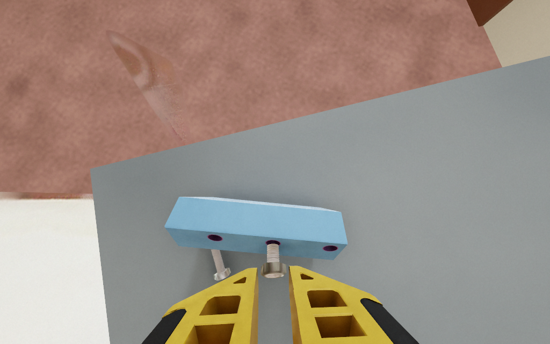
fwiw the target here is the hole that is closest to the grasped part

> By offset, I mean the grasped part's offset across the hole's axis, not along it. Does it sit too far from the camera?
Yes.
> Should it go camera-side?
Yes.
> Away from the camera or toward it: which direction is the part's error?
Away from the camera.
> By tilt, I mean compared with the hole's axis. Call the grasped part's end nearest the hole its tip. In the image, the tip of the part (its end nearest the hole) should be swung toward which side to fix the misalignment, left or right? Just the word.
right
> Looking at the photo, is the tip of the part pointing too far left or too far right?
It's pointing too far left.
